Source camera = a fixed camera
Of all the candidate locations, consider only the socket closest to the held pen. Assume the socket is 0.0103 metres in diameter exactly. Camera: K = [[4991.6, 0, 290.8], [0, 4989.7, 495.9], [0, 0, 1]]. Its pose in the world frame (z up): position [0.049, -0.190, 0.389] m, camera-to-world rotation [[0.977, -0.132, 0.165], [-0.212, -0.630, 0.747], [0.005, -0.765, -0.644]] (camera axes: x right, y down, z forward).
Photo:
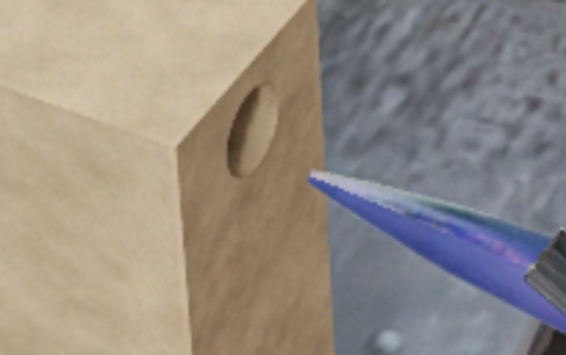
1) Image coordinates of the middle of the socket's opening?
(252, 130)
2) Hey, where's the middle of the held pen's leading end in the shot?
(310, 176)
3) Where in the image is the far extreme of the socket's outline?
(272, 137)
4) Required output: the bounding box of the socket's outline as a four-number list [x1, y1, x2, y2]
[226, 81, 278, 178]
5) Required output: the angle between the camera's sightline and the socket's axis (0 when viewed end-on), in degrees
66
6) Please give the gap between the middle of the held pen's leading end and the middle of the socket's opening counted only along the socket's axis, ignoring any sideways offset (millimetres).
6.9
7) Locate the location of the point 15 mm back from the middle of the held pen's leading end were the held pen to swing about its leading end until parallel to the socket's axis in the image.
(439, 221)
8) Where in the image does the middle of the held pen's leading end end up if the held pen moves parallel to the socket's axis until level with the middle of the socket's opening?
(251, 155)
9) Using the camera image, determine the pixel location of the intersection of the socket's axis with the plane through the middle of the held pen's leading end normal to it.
(311, 150)
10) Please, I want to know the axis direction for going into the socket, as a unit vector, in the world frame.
[-0.74, 0.68, 0.00]
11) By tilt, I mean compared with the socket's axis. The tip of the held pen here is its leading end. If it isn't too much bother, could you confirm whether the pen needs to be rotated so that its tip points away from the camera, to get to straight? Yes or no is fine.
Yes
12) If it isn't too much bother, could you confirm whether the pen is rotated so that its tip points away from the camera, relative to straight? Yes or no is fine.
No
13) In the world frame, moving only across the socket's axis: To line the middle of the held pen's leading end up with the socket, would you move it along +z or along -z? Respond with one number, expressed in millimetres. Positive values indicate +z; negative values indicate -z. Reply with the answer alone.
3.0
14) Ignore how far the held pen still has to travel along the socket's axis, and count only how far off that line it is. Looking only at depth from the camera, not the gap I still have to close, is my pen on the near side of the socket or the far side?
It's on the far side.
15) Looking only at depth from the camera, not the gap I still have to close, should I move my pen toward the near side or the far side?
Toward the near side.
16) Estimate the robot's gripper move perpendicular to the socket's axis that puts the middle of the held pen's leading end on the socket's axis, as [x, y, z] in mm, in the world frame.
[0.2, 0.2, 3.0]
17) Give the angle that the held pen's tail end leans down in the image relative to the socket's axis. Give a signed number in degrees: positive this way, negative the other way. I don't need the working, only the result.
4
